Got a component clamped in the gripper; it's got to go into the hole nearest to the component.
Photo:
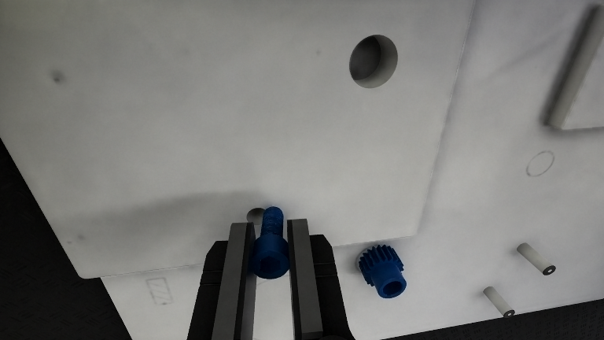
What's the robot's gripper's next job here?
Swing the component's back end 7° to the right and 2° further from the camera, pivoting on its leading end. Move the component 6.5 mm to the left and 1.3 mm further from the camera. Then slide it straight in.
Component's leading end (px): x=273, y=214
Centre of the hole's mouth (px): x=257, y=217
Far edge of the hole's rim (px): x=258, y=225
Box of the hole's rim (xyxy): [246, 208, 268, 225]
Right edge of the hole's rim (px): x=268, y=215
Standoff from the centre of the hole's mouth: 1.4 mm
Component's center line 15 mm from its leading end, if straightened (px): x=276, y=240
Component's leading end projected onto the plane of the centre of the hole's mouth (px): x=273, y=212
